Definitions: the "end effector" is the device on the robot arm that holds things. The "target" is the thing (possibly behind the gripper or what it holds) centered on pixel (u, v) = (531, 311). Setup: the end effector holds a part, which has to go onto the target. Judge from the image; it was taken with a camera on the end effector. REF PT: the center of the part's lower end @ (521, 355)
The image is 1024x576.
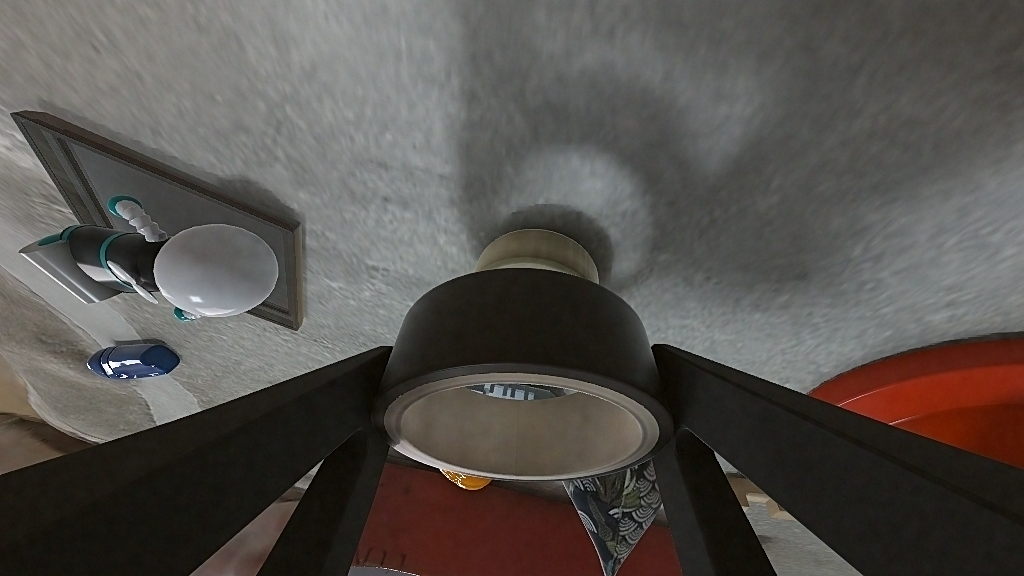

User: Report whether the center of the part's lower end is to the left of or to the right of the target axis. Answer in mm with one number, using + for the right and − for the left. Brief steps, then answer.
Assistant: Leading end at (521, 355), target at (531, 311)
Gap along the axis ≈ 14.0 mm
Pushed straight on, it lands at (529, 306)
Its miss has a component of 2.8 px to the left
Scale that way ≈ 4.19 px/mm
Offset = 2.8 / 4.19 = 0.7 mm
Answer: -0.7
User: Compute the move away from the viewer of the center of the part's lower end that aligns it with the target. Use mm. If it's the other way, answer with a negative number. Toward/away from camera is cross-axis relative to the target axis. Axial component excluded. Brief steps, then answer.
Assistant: Leading end at (521, 355), target at (531, 311)
Gap along the axis ≈ 14.0 mm
Pushed straight on, it lands at (529, 306)
Its miss has a component of 5.0 px toward the viewer
Scale that way ≈ 2.86 px/mm
Offset = 5.0 / 2.86 = 1.7 mm
Answer: 1.7
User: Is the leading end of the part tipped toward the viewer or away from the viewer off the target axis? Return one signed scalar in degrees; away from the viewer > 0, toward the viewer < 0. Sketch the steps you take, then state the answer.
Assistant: Leading end at (521, 355)
10 mm back along its center line: (520, 402)
If it were straight, that would be at (514, 400)
The difference has a component of 0.7 px away from the viewer
At about 2.63 px/mm, that's 0.7 / 2.63 = 0.3 mm
Its tail end leans asin(0.3 / 10) = 2° that way, so its leading end points toward the viewer
Answer: -2
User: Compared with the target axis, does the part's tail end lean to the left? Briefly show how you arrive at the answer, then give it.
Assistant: Leading end at (521, 355)
10 mm back along its center line: (520, 402)
If it were straight, that would be at (514, 400)
The difference has a component of 5.7 px to the right
At about 5.46 px/mm, that's 5.7 / 5.46 = 1.0 mm
Its tail end leans asin(1.0 / 10) = 6° that way, so its leading end points to the left
Answer: No
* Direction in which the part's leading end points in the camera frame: [0.05, -0.71, 0.71]
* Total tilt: 6 degrees
